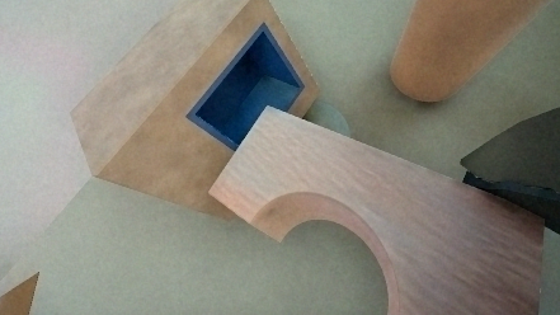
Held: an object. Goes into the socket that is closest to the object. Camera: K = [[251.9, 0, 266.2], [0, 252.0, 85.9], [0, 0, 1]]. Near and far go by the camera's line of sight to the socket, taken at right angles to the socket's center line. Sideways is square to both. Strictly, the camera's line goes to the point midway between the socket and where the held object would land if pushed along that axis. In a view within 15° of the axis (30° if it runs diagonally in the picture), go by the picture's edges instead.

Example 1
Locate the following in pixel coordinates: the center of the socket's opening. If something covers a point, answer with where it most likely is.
(256, 98)
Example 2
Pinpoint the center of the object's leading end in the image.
(256, 164)
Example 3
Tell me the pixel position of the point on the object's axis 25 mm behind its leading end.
(328, 205)
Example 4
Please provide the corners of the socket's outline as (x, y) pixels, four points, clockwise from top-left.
(263, 30), (300, 87), (251, 156), (194, 114)
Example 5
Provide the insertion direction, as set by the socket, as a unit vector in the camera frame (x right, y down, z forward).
[-0.67, -0.30, 0.68]
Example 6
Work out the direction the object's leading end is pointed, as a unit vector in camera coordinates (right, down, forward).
[-0.80, -0.27, 0.54]
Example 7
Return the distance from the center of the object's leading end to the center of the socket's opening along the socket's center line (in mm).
7.6
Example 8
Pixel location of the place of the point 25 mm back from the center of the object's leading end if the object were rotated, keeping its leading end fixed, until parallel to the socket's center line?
(319, 214)
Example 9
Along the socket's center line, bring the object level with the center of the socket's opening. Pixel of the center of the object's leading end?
(242, 153)
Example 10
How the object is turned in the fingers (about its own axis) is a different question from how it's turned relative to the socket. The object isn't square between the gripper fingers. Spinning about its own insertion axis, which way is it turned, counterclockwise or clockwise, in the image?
clockwise
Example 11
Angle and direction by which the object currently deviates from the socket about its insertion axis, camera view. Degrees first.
7° clockwise
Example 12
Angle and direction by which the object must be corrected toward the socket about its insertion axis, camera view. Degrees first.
7° counterclockwise
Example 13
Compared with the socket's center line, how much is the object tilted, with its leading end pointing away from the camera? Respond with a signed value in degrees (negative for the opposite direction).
-9
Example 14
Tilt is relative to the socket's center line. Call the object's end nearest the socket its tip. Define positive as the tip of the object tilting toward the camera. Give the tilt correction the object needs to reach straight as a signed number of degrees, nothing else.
-9
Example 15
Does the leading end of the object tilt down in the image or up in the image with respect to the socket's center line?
down
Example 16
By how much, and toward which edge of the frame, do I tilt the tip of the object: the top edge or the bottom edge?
7° toward the top edge
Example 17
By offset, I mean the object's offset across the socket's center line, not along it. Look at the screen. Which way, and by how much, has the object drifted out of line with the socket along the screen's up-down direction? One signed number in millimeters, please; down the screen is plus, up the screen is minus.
+17.7 mm
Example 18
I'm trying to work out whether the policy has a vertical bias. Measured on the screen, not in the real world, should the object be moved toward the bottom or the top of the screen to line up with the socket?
Top
